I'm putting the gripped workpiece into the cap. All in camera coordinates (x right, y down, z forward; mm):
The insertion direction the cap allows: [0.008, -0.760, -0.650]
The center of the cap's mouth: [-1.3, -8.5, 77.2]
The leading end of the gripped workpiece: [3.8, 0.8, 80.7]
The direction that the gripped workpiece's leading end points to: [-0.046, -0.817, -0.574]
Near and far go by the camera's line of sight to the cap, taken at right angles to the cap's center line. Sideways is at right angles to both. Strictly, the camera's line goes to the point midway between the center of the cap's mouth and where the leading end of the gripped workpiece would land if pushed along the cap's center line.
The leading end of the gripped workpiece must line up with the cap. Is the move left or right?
left
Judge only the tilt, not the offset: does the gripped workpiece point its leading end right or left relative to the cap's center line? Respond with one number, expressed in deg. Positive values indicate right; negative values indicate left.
-3
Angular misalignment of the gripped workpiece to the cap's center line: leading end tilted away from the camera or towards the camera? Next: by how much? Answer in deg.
away, 5°
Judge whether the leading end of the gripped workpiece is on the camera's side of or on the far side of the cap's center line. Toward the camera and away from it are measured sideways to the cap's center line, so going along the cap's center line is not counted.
camera's side
